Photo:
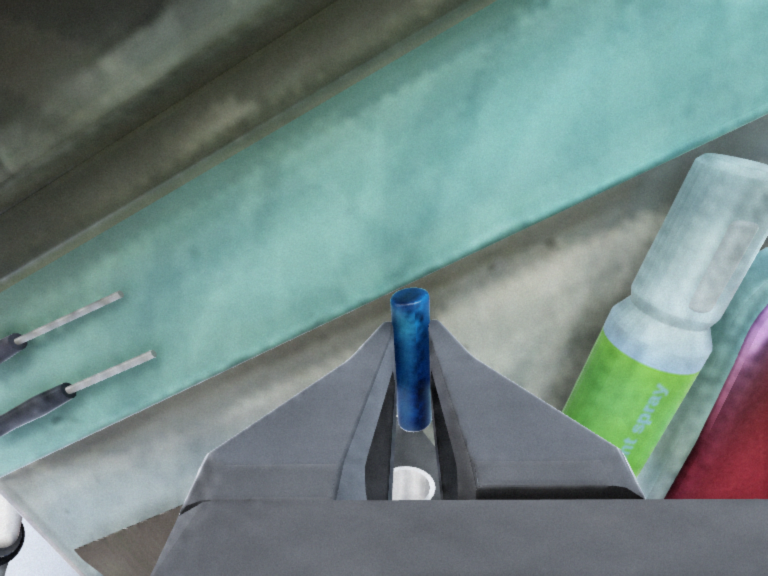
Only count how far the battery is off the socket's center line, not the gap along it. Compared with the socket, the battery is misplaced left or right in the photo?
Right
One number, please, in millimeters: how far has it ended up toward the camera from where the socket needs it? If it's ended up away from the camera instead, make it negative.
-2.6 mm
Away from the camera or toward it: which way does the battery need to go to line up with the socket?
toward
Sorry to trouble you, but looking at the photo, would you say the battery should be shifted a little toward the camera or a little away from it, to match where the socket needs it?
toward
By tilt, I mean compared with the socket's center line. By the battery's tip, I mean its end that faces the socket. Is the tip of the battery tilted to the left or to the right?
The tip is tilted to the right.
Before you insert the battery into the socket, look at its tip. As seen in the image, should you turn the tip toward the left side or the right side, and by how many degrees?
The left side, 3 degrees
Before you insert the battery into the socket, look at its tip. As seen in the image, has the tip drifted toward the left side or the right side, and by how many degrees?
The right side, 3 degrees
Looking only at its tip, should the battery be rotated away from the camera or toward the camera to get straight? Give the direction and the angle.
Toward the camera, 5°
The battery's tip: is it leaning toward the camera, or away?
away
